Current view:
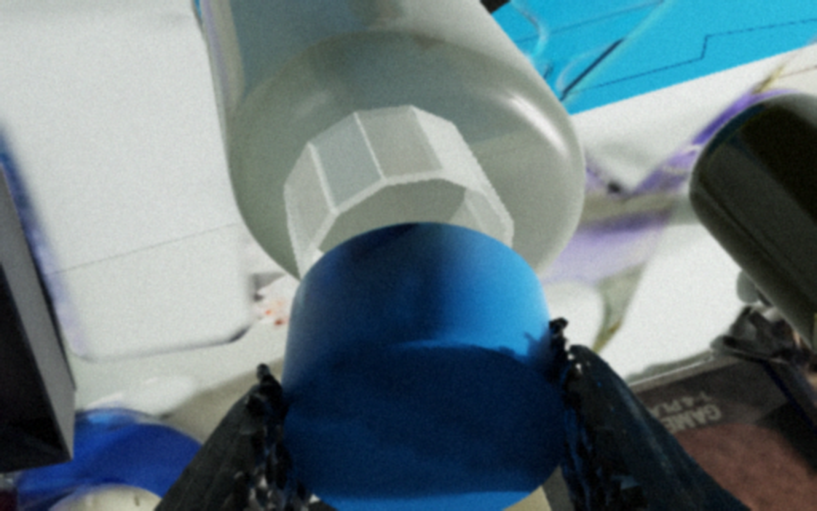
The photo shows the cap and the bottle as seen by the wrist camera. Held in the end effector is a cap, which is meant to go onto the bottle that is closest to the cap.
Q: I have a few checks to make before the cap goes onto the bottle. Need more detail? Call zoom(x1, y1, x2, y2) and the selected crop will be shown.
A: zoom(250, 90, 650, 490)
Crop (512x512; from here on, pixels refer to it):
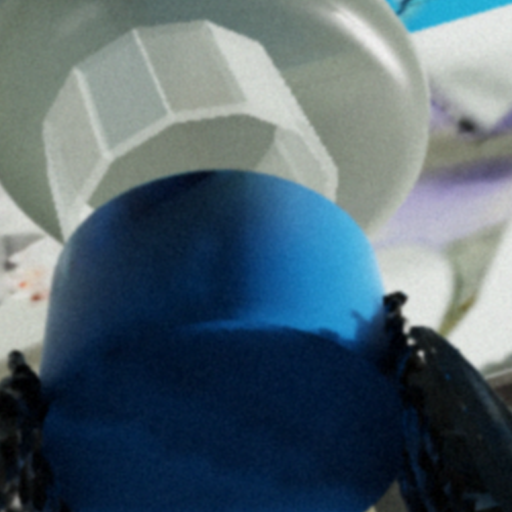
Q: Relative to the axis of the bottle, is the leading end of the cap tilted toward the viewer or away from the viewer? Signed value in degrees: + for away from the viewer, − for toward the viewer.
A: 7
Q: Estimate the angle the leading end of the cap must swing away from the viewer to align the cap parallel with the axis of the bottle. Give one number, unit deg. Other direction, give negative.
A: -7
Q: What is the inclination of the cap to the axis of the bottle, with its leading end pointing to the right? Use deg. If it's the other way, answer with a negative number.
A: 12
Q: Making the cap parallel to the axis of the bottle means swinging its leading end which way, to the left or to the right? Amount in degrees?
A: left, 12°
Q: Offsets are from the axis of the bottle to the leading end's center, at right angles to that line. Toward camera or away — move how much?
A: 7 mm toward the camera.
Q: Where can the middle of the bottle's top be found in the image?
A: (205, 220)
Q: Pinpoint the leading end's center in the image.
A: (216, 303)
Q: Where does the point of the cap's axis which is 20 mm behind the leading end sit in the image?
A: (224, 440)
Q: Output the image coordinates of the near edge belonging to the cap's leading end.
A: (168, 174)
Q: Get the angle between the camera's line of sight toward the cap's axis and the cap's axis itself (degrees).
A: 43°
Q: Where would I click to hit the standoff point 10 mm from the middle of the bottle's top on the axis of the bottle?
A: (230, 280)
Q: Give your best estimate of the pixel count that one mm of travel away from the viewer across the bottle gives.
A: 6.3
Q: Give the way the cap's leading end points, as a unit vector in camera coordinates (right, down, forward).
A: [-0.03, -0.61, 0.79]
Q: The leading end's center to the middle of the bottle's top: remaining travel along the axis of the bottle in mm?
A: 6 mm
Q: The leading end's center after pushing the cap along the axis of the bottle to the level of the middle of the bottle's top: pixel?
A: (202, 268)
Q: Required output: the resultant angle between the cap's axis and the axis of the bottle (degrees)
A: 14°
